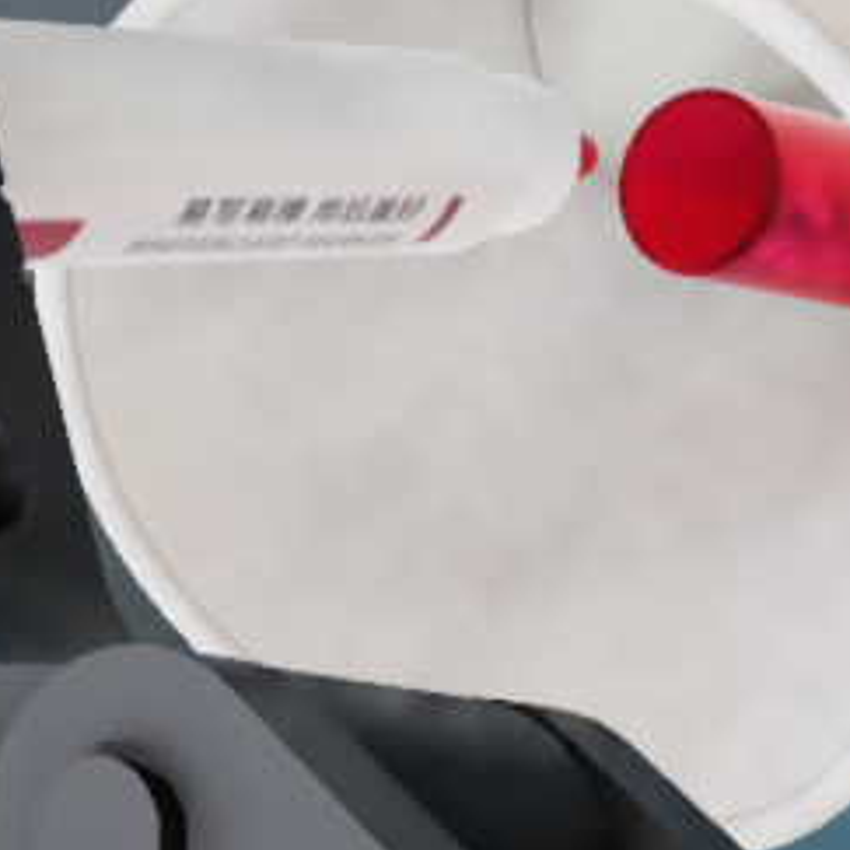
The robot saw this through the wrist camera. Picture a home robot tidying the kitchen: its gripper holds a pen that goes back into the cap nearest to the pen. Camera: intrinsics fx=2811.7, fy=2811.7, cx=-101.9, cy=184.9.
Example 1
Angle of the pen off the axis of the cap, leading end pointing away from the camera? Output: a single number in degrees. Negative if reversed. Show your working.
If it were straight, the pen would be seen about 38° from end-on
It's seen about 25° from end-on
Its tail end leans 38 - 25 = 13° toward the camera, so its leading end points away from the camera
Answer: +13
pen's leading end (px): (581, 155)
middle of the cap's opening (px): (695, 181)
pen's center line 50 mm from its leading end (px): (248, 148)
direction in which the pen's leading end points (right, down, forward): [0.62, 0.00, 0.78]
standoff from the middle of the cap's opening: 15.1 mm
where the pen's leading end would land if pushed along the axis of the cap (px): (694, 180)
